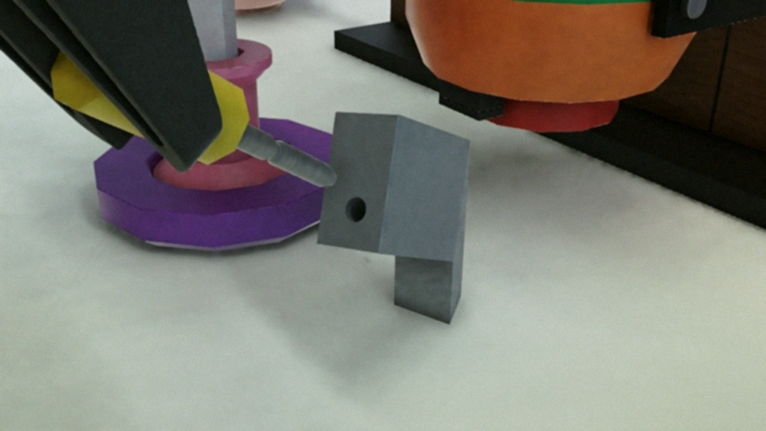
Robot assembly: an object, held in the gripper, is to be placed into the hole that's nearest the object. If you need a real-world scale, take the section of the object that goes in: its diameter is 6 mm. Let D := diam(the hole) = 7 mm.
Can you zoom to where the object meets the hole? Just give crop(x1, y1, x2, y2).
crop(230, 110, 430, 310)
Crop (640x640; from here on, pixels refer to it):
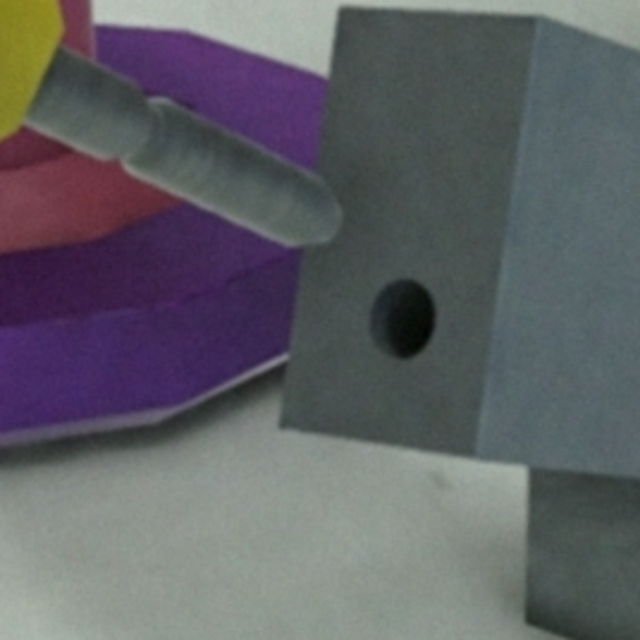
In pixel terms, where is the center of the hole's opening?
[402, 319]
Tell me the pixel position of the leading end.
[325, 222]
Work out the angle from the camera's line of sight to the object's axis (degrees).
35°
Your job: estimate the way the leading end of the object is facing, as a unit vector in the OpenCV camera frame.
[0.46, 0.21, 0.86]
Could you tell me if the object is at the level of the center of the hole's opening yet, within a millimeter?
No
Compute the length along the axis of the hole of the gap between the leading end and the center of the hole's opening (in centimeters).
1.79 cm
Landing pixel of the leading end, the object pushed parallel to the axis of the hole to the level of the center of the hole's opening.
[450, 249]
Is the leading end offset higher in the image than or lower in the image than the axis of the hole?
Higher
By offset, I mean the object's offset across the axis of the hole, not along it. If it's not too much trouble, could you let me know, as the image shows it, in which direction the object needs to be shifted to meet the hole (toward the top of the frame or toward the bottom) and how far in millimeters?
Toward the bottom of the frame, 6.6 mm
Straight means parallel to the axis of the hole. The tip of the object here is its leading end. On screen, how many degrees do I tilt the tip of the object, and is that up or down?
8°, up
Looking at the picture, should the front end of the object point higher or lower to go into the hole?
higher
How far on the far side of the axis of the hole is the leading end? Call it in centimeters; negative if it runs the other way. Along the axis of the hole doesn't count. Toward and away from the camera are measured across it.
-0.36
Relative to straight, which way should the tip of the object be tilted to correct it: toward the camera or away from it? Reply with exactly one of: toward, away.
toward
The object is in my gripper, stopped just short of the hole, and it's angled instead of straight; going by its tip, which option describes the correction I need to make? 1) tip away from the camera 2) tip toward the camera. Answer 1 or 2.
2
